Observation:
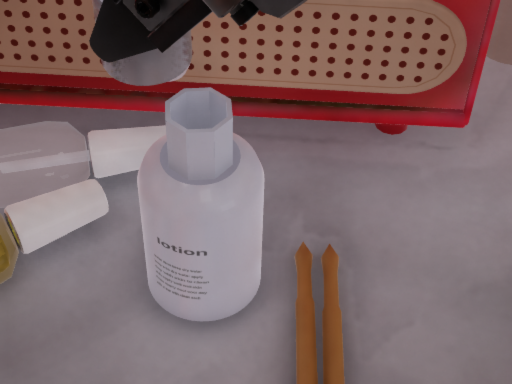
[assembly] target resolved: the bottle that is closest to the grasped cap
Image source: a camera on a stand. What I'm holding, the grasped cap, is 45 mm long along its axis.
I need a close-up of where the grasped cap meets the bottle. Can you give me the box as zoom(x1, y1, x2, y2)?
zoom(20, 0, 260, 240)
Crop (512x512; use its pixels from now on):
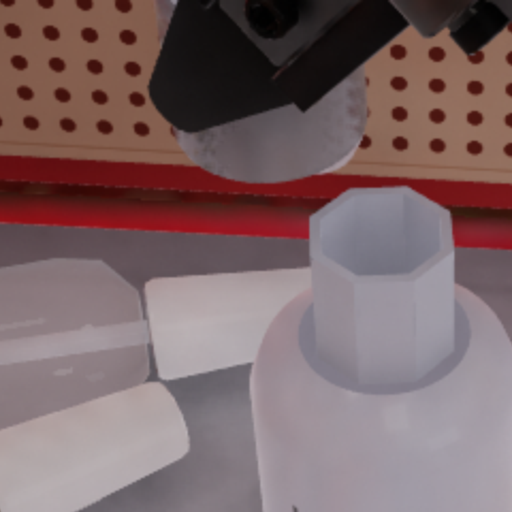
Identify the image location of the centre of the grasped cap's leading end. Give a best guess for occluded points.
x=271, y=124
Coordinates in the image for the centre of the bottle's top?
x=381, y=233
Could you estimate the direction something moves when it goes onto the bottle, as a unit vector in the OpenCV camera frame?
[-0.02, 0.69, 0.73]
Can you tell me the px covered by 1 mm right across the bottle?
7.6
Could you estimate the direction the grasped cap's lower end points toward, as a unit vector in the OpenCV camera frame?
[0.00, 0.69, 0.73]
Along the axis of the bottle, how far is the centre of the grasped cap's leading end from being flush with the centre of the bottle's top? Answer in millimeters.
13.2 mm
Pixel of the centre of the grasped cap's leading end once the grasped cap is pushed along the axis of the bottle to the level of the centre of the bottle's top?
x=278, y=202
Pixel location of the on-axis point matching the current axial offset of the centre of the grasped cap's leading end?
x=378, y=155
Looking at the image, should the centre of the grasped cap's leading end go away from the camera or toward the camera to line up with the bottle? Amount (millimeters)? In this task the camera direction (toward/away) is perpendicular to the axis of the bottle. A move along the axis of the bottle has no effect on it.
Toward, 7.3 mm
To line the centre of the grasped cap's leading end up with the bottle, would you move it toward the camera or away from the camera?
Toward
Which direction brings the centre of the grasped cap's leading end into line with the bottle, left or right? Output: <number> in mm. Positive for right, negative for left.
13.4
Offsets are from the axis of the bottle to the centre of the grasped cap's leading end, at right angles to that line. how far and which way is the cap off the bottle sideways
13.4 mm left
